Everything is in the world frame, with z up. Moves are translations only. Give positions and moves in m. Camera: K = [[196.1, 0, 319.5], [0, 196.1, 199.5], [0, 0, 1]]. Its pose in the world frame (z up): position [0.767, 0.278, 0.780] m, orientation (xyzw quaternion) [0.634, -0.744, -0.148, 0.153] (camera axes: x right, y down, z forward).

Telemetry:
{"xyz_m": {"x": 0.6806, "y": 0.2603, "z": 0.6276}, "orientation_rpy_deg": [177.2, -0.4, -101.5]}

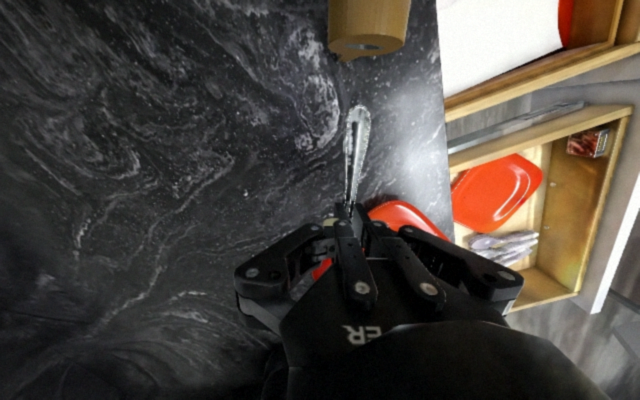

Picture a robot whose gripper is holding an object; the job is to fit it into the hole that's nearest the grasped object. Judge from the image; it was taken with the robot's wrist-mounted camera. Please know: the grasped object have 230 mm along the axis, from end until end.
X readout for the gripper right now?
0.6806
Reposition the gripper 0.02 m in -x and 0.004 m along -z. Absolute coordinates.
{"x": 0.6606, "y": 0.2603, "z": 0.6236}
